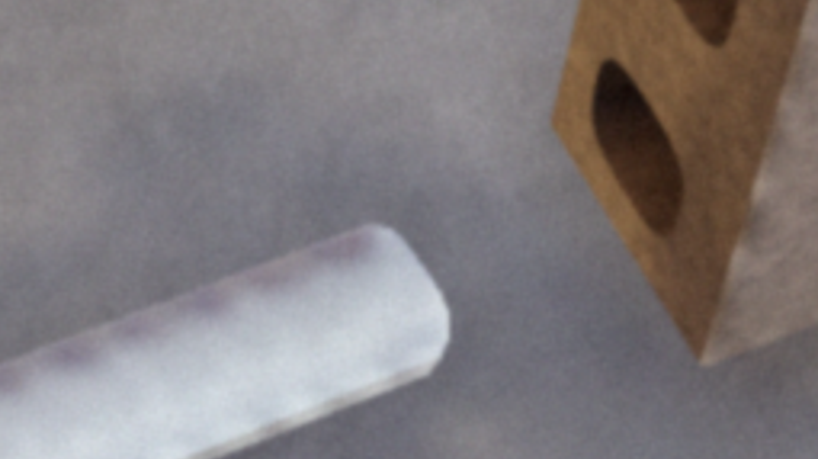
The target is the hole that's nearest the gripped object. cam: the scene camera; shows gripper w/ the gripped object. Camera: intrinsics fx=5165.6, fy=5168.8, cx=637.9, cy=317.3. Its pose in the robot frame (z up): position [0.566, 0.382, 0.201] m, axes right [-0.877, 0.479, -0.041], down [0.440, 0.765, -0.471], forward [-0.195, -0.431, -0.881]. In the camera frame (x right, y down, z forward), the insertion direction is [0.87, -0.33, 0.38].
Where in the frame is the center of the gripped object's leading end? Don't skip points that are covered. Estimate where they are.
[411, 293]
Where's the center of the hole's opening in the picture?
[636, 149]
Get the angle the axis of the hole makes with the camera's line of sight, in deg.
67°
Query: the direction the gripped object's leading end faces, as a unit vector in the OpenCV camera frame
[0.80, -0.34, 0.49]
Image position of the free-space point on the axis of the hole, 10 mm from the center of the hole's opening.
[517, 192]
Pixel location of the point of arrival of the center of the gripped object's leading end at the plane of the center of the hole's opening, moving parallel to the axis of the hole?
[676, 195]
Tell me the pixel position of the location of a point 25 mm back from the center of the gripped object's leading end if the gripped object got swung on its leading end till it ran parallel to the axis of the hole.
[93, 411]
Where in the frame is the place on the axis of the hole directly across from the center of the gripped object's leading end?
[373, 245]
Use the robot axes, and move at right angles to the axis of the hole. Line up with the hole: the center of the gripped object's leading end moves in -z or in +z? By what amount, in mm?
-z, 1.4 mm
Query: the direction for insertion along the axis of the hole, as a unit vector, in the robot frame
[-0.98, 0.00, -0.21]
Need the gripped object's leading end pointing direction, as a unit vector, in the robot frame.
[-0.95, -0.09, -0.31]
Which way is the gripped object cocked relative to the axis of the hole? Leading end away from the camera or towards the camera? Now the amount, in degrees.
Away, 7°
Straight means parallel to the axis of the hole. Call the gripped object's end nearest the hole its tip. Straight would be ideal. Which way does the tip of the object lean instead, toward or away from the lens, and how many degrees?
Away from the lens, 7°
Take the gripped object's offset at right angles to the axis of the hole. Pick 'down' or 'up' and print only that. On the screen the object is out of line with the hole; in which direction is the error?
down
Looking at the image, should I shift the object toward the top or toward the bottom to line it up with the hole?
Shift it toward the top of the image.
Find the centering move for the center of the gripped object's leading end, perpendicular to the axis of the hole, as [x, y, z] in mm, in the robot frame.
[0.3, -5.6, -1.4]
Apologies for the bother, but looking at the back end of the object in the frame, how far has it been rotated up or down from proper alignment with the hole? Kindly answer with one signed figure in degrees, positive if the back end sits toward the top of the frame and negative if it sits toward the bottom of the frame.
-2°
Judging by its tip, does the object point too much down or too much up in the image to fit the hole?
up
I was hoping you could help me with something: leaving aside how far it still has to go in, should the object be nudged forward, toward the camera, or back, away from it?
back
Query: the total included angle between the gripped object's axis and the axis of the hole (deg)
8°
